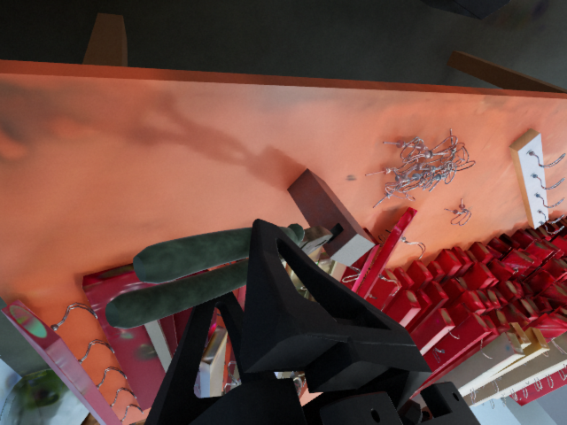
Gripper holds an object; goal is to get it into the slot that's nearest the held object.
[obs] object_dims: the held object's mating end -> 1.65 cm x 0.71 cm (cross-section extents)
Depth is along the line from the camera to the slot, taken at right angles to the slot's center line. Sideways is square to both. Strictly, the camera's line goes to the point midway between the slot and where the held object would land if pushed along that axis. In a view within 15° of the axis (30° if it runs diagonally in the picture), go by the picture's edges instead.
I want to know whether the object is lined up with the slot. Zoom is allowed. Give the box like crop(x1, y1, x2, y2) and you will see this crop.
crop(290, 180, 390, 280)
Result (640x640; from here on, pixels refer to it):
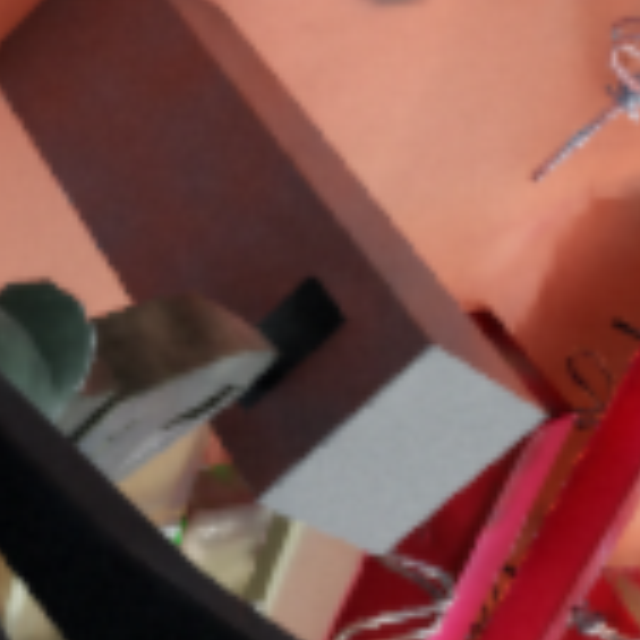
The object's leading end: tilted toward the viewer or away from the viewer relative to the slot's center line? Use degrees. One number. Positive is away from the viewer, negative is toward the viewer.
17.4
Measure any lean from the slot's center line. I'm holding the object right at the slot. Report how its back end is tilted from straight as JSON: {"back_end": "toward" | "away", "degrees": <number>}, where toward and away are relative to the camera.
{"back_end": "toward", "degrees": 17.4}
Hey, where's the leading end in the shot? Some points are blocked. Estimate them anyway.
[250, 362]
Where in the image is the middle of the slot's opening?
[279, 342]
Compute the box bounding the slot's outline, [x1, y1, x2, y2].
[213, 272, 348, 413]
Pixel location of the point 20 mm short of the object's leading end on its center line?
[181, 381]
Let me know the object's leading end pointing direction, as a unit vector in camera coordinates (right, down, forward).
[0.55, -0.05, 0.83]
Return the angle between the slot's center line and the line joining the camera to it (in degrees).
35.9
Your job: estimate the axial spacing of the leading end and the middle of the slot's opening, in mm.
3.9
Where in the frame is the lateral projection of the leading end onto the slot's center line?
[263, 333]
